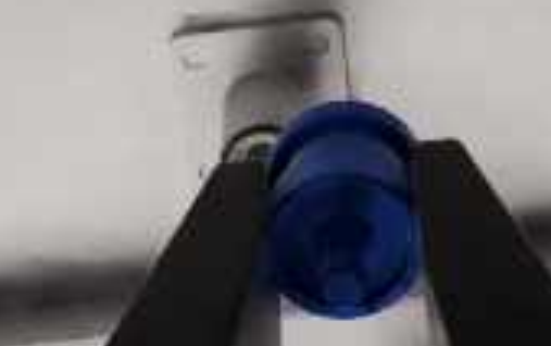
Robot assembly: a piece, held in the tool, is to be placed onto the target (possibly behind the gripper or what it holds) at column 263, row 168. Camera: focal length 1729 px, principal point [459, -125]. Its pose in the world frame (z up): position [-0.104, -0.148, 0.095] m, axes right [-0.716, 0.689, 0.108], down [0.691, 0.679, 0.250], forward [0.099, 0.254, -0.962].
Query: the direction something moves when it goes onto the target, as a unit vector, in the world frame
[0.00, 0.00, -1.00]

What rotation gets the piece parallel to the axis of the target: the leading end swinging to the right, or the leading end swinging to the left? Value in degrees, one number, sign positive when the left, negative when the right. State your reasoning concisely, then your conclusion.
Leading end at [346, 172]
20 mm back along its center line: [343, 278]
If it were straight, that would be at [357, 277]
The difference has a component of 14.5 px to the left
At about 12.64 px/mm, that's 14.5 / 12.64 = 1.1 mm
Its tail end leans asin(1.1 / 20) = 3° that way, so its leading end points to the right
Answer: 3

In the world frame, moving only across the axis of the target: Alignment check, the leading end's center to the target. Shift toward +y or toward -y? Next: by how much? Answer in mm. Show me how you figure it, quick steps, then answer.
Move to the right ≈ -7.6 mm, along [-0.74, 0.67, 0.00]
Move away from the viewer ≈ 1.9 mm, along [0.67, 0.74, 0.00]
y: -7.6 × 0.67 + 1.9 × 0.74 = -3.7 mm
Answer: -y, 3.7 mm

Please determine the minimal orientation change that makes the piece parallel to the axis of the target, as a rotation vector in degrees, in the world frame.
[-2, -2, 0]

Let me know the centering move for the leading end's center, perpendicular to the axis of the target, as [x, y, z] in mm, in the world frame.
[6.9, -3.7, 0.0]

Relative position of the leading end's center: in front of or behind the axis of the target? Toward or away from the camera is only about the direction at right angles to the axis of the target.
in front

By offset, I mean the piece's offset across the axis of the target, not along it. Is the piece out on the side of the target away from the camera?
No

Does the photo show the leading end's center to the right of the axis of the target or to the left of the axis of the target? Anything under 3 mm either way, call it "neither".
right
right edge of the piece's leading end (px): [426, 169]
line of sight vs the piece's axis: 24°
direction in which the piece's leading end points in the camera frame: [-0.05, -0.25, 0.97]
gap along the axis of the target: 6.5 mm
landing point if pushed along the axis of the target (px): [343, 144]
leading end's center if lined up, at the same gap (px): [263, 198]
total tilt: 3°
